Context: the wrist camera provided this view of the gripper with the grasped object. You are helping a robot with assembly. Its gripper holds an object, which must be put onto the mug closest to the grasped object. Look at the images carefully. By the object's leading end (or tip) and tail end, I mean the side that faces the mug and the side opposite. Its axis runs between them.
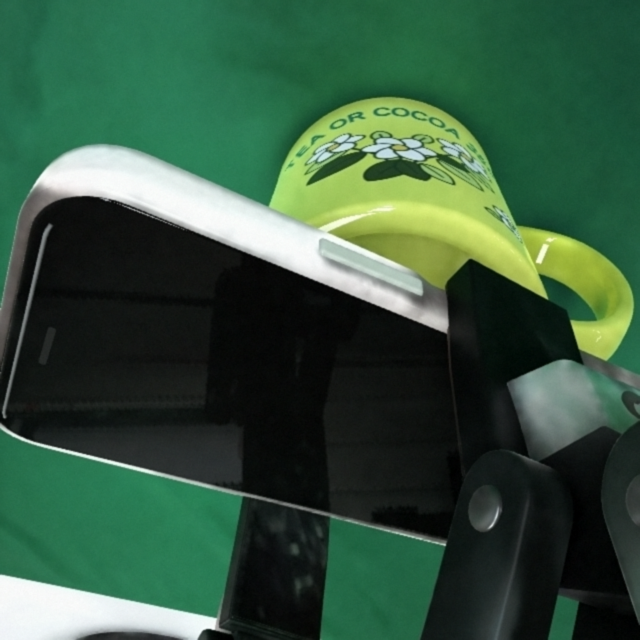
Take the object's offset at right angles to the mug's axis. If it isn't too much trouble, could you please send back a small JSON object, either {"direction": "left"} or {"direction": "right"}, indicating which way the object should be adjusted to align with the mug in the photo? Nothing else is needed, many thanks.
{"direction": "right"}
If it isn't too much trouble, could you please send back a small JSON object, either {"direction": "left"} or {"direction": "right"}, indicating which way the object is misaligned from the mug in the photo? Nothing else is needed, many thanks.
{"direction": "left"}
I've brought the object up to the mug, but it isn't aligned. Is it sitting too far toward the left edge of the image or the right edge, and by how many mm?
The left edge, 8.8 mm
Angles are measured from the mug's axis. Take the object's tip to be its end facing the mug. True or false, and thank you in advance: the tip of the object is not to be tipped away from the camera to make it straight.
False
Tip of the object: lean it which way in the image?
Right
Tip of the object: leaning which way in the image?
Left
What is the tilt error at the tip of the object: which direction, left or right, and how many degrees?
Left, 2.9°
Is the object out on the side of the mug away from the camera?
No
